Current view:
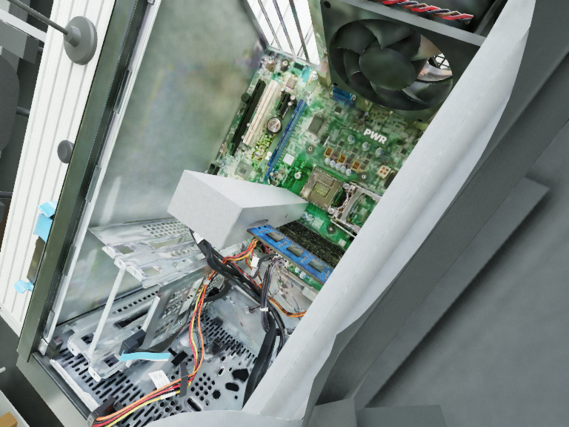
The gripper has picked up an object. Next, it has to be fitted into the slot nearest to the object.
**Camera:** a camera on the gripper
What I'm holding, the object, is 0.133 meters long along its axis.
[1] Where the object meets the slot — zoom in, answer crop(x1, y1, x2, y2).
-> crop(230, 190, 370, 330)
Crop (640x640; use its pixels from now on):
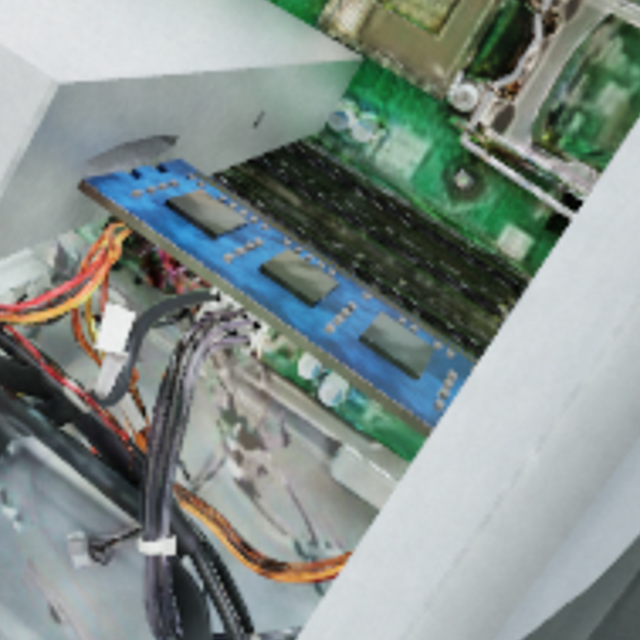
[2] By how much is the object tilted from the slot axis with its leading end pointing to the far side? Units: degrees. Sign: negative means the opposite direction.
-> 3
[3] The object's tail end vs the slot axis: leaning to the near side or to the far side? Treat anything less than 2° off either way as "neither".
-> near side
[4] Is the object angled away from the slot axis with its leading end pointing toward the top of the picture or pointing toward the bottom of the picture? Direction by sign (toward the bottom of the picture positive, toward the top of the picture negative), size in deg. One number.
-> -1
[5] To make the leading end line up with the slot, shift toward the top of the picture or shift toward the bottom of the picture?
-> up
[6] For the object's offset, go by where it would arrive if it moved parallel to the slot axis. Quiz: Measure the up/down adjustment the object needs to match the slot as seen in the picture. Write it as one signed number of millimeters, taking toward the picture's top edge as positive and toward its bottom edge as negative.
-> +2 mm
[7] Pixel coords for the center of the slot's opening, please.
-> (134, 153)
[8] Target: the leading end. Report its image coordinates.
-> (134, 171)
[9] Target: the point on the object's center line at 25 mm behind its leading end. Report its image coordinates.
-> (282, 274)
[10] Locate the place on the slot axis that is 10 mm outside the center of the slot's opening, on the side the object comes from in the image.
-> (192, 192)
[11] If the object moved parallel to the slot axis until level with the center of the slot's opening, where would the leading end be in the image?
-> (125, 165)
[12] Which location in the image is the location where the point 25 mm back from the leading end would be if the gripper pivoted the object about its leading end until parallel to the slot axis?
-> (285, 271)
